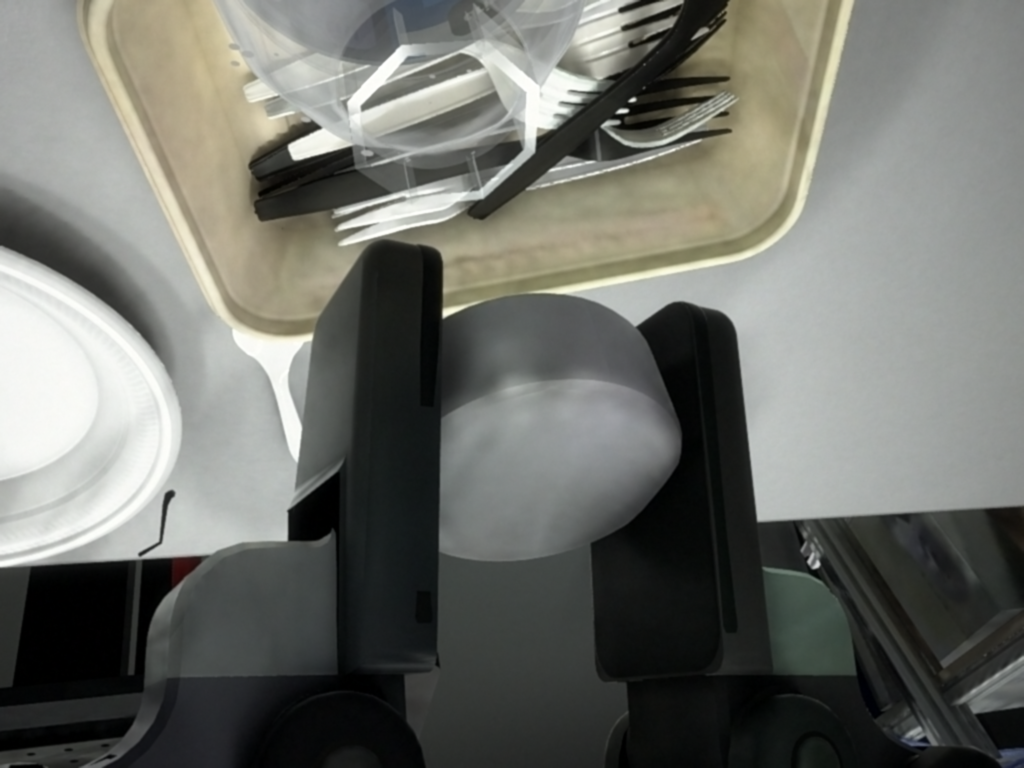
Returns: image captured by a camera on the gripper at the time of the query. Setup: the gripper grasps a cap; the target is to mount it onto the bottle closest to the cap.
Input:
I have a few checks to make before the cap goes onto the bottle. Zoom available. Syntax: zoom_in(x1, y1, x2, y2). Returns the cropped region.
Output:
zoom_in(110, 50, 740, 680)
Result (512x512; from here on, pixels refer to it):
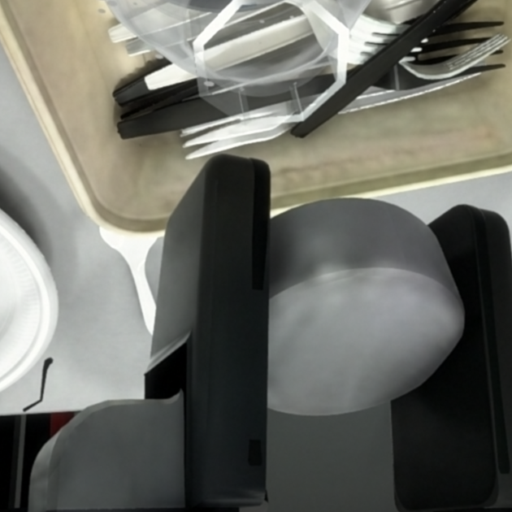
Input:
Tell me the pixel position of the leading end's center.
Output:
[330, 278]
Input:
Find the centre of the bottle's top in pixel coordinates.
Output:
[272, 64]
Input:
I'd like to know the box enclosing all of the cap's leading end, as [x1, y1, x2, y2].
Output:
[216, 192, 439, 347]
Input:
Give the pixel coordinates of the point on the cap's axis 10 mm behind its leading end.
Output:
[345, 339]
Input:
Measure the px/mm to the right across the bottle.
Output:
6.7
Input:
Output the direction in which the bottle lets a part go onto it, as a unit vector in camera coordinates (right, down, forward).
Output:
[-0.19, -0.76, 0.62]
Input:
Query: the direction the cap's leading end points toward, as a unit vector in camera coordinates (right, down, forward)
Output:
[-0.18, -0.73, 0.66]
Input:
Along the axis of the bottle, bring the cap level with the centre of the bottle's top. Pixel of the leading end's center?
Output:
[288, 114]
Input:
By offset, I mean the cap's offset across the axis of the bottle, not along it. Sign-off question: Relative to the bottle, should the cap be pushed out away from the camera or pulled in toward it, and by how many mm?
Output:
In toward the camera, 10.0 mm
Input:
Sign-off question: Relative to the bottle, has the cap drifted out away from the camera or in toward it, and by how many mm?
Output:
Out away from the camera, 10.0 mm
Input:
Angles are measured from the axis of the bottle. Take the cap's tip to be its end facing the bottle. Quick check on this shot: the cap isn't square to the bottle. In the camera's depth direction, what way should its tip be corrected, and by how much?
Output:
Toward the camera, 3°
